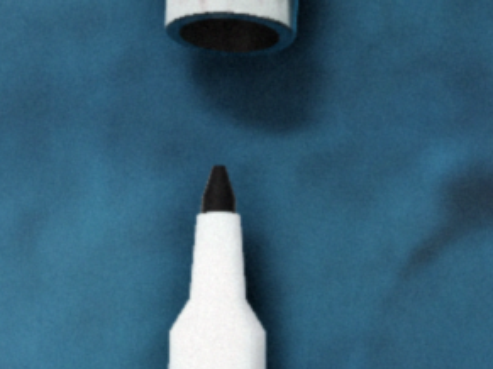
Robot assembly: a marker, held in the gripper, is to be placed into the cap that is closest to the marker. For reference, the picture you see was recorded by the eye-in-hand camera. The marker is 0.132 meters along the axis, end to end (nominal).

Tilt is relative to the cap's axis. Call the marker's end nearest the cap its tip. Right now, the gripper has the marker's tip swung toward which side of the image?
Left
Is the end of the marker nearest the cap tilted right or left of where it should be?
left
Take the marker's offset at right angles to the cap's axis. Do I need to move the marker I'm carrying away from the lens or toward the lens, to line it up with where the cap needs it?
I need to move it away from the lens.
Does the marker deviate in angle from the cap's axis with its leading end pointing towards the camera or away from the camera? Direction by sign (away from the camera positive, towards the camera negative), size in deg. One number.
0
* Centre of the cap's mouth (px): (229, 35)
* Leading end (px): (219, 166)
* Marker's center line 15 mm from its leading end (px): (217, 290)
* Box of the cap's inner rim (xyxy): [179, 18, 280, 51]
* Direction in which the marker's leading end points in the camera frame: [0.01, -1.00, -0.03]
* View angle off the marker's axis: 77 degrees
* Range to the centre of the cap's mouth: 16.0 cm
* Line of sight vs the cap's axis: 72 degrees
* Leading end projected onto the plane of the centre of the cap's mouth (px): (228, 30)
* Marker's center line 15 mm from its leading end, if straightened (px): (209, 290)
